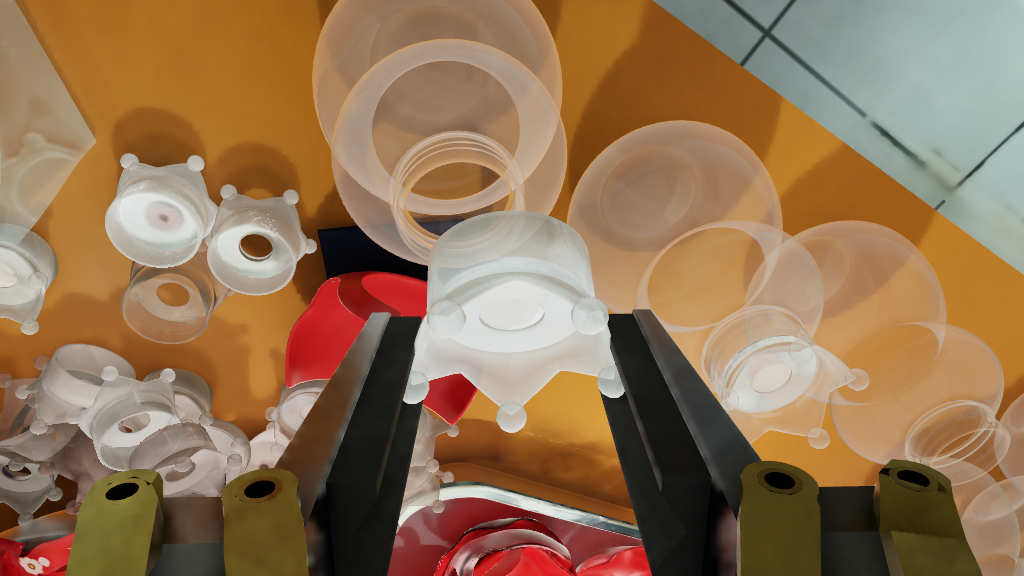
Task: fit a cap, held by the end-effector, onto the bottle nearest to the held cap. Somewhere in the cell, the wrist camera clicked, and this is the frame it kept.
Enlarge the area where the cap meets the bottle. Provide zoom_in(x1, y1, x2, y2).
zoom_in(270, 60, 710, 500)
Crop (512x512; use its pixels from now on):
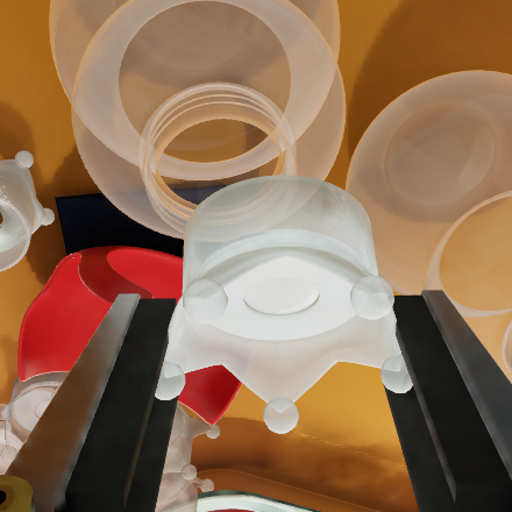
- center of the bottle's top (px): (223, 181)
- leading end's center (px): (277, 238)
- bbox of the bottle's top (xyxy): [147, 112, 297, 243]
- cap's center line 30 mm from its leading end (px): (285, 364)
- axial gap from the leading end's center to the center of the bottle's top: 36 mm
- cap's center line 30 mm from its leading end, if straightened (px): (301, 328)
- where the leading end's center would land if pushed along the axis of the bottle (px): (257, 159)
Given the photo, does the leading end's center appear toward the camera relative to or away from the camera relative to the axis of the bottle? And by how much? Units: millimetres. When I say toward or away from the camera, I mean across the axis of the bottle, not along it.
toward, 4 mm
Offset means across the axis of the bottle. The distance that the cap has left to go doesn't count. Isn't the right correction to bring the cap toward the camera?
No
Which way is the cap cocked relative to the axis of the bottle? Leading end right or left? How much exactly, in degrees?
right, 8°
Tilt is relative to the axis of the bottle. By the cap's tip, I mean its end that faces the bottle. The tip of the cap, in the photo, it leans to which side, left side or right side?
right
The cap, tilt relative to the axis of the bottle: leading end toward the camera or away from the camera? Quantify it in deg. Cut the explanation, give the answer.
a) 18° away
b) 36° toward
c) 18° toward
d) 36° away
c
